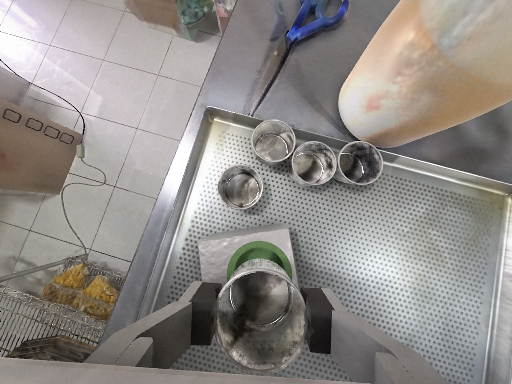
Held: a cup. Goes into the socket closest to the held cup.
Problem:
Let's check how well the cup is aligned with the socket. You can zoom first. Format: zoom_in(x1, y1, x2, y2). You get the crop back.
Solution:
zoom_in(200, 200, 330, 330)
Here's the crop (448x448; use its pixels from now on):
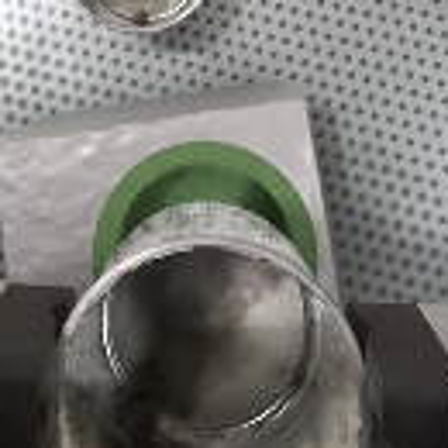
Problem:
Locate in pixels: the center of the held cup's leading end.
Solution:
(206, 315)
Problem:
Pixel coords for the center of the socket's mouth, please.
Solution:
(204, 256)
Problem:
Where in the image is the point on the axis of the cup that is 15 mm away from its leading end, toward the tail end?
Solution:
(207, 369)
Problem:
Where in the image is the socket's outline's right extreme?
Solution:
(295, 251)
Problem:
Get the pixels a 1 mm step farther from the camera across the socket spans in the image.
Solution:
4.6
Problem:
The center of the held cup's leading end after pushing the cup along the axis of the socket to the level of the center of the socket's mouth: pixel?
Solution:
(203, 245)
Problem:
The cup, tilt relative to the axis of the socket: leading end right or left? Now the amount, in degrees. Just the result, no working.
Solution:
0.9° right
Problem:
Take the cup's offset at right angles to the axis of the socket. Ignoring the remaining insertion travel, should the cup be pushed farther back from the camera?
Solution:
Yes.
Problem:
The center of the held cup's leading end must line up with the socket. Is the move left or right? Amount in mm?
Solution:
0.2 mm right
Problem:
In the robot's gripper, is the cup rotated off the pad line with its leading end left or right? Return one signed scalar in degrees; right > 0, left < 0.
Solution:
-0.3
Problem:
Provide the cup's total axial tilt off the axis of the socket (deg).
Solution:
2.4
